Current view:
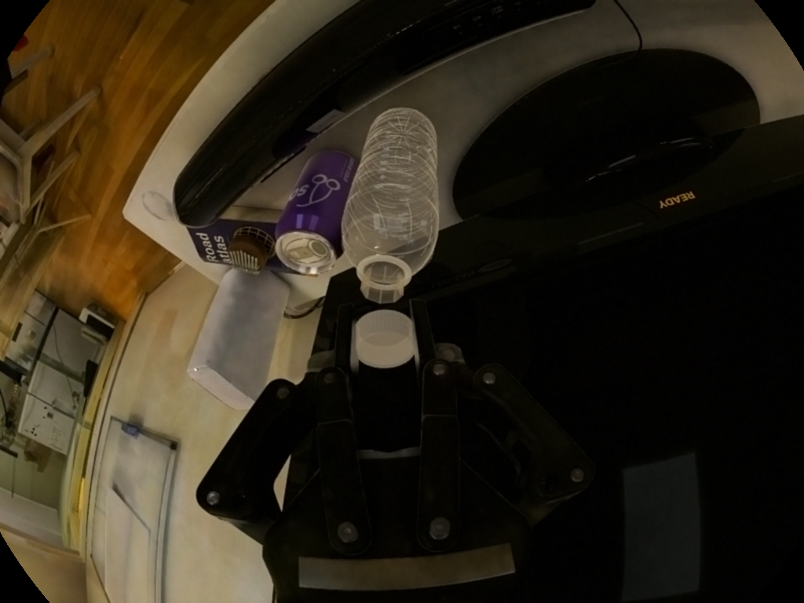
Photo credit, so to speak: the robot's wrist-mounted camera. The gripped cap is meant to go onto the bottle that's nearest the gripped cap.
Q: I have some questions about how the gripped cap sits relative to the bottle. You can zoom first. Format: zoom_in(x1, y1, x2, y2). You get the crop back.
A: zoom_in(300, 250, 470, 420)
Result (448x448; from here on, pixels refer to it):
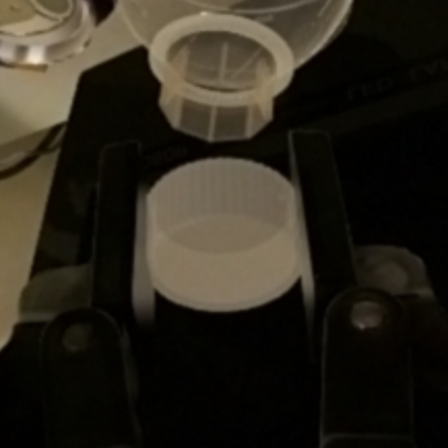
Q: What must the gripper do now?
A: Tilt the gripped cap's tail end 6° left and 14° farther from the camera, pivoting on its leading end. Shift the gripped cap 3.4 mm left and 7.2 mm farther from the camera. Then guide it straight on.
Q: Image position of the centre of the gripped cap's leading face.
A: (221, 211)
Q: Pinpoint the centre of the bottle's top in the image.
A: (215, 112)
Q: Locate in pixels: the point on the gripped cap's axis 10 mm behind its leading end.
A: (223, 253)
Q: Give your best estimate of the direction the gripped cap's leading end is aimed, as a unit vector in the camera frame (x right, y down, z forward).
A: [-0.07, -0.69, 0.72]
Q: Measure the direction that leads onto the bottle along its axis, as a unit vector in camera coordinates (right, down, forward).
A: [0.07, -0.84, 0.54]
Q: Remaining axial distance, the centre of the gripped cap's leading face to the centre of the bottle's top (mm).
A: 26.9 mm
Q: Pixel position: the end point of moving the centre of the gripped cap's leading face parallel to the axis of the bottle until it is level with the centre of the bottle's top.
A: (234, 94)
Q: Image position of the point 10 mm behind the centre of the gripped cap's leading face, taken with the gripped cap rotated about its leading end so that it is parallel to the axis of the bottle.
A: (216, 260)
